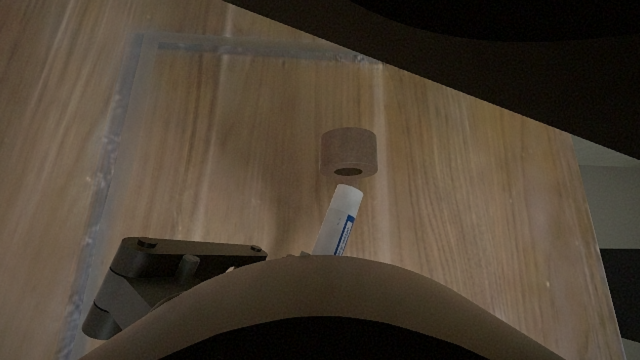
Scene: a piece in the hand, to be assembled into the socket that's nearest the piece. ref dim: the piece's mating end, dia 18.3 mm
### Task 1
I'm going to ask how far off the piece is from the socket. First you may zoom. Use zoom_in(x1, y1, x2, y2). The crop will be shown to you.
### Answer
zoom_in(280, 130, 410, 260)
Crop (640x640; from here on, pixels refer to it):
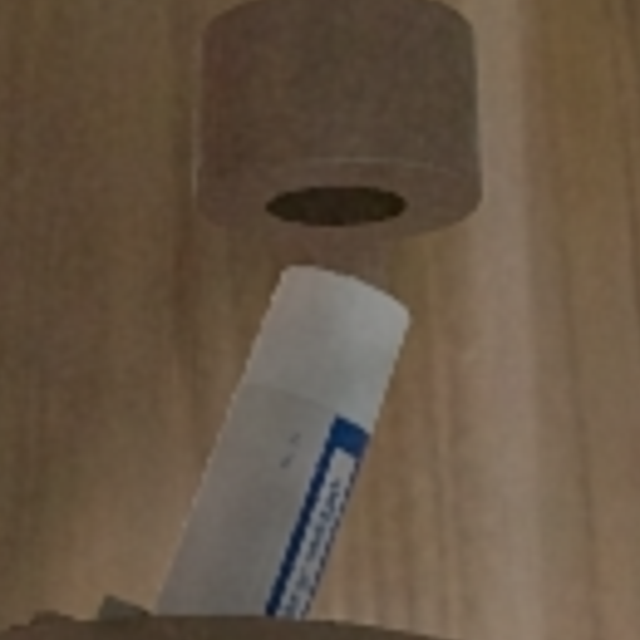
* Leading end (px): [346, 294]
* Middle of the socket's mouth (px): [336, 207]
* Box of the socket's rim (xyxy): [266, 185, 407, 226]
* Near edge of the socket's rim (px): [335, 185]
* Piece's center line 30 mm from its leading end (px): [268, 505]
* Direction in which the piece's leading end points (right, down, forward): [0.36, -0.90, 0.26]
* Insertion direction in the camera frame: [0.02, -0.97, 0.26]
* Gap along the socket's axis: 15.6 mm
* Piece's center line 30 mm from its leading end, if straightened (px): [349, 522]
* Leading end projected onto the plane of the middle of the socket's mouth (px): [344, 184]
